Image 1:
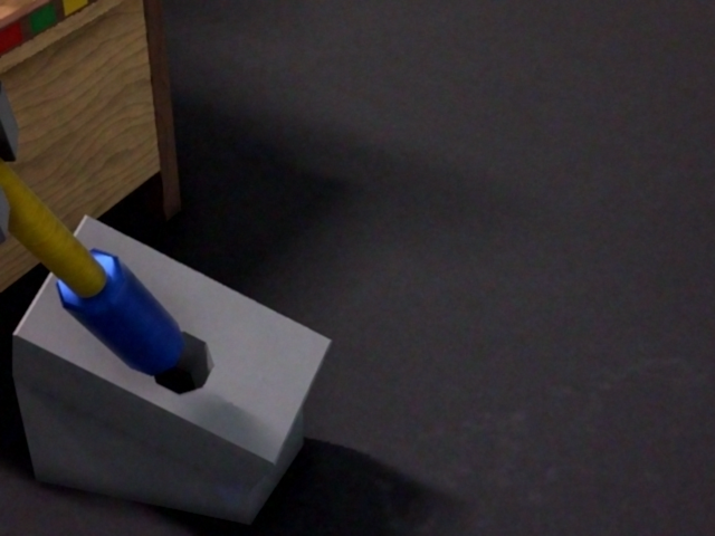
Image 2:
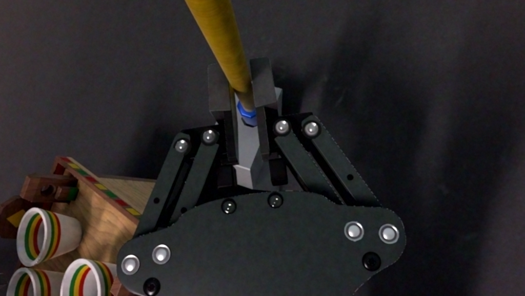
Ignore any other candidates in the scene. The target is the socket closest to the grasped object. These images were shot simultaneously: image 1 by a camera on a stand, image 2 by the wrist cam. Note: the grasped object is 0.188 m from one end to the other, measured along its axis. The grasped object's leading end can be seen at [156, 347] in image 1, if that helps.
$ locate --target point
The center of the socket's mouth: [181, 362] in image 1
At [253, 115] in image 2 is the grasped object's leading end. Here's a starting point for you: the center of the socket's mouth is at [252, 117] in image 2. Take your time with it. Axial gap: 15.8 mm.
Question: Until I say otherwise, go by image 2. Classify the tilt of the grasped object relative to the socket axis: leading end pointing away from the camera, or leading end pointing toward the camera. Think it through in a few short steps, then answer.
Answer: If it were straight, the grasped object would be seen about 33° from end-on
It's seen about 8° from end-on
Its tail end leans 33 - 8 = 25° toward the camera, so its leading end points away from the camera
=> Away
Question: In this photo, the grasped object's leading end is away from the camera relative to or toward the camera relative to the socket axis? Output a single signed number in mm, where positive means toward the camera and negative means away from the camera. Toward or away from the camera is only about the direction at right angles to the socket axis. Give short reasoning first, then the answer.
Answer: Image 2: leading end at [253, 115], socket at [252, 117]
Image 1: leading end at [156, 347], socket at [181, 362]
Let g be the gap along the axis, d the offset away from image 2's camera, and s the offset to the right in image 2
s ≈ 1.3 mm
In image 2 it looks 1.8 mm out along the axis: 0.54 g + 0.84 d = 1.8
In image 1 it looks -6.9 mm across the axis (right is positive): 0.93 d + 0.37 s = -6.9
Solving: g = 15.7 mm, d = -7.9 mm
=> 7.9
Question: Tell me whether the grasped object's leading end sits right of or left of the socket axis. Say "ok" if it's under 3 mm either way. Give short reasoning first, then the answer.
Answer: Leading end at [253, 115], socket at [252, 117]
Gap along the axis ≈ 15.8 mm
Pushed straight in, it lands at [255, 127]
Its miss has a component of 1.8 px right
Scale that way ≈ 1.39 px/mm
Offset = 1.8 / 1.39 = 1.3 mm
=> ok
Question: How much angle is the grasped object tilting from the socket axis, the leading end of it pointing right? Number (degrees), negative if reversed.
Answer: 2
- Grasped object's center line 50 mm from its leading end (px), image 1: [72, 263]
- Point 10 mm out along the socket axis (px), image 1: [186, 350]
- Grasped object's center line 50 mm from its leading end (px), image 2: [248, 102]
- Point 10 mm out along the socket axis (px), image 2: [251, 110]
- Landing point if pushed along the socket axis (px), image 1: [148, 366]
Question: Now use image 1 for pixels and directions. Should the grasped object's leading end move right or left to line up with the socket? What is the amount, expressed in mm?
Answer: Right, 7.1 mm
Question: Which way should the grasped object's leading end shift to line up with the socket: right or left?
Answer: Right
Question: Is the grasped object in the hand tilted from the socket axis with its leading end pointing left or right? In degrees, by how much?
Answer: Right, 25 degrees
